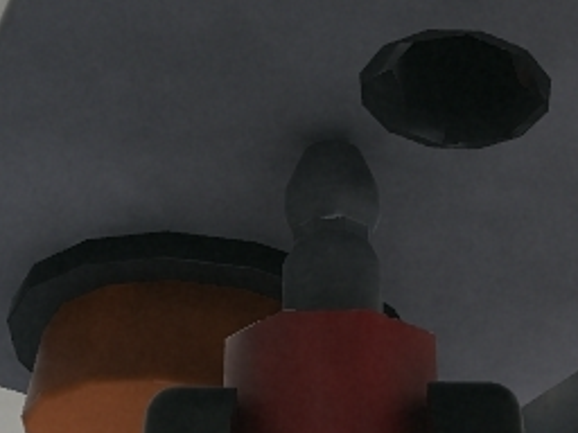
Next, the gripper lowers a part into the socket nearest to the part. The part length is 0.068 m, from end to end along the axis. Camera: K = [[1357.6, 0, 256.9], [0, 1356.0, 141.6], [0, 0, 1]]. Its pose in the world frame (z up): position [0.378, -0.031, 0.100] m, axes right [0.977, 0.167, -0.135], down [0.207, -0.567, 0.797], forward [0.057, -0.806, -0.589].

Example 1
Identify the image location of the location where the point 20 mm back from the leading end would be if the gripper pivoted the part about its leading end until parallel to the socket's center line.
[305, 362]

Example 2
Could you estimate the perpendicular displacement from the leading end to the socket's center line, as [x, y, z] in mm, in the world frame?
[7.8, 9.9, 0.0]

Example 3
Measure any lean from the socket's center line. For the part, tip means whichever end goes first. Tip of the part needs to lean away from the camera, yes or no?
Yes

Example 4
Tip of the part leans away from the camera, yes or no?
No

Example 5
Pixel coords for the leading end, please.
[331, 152]

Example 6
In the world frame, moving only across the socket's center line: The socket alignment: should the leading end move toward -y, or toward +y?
+y

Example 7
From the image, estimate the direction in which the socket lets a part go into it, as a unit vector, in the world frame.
[0.00, 0.00, -1.00]

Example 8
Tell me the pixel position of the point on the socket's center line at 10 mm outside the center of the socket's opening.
[447, 194]

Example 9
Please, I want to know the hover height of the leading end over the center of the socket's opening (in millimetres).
1 mm

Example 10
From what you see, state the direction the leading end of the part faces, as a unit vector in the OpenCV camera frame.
[0.03, -0.85, 0.52]

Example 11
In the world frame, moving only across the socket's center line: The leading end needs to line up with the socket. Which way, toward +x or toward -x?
+x

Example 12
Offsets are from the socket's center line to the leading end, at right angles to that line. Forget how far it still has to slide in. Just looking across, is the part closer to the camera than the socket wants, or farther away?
farther away

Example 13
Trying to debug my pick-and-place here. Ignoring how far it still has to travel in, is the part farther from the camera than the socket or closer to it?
Farther

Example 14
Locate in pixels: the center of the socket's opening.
[454, 92]

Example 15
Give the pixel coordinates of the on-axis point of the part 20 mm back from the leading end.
[332, 374]

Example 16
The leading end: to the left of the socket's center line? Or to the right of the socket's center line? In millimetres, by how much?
left, 10 mm

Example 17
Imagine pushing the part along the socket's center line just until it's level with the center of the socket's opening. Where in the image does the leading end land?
[333, 142]
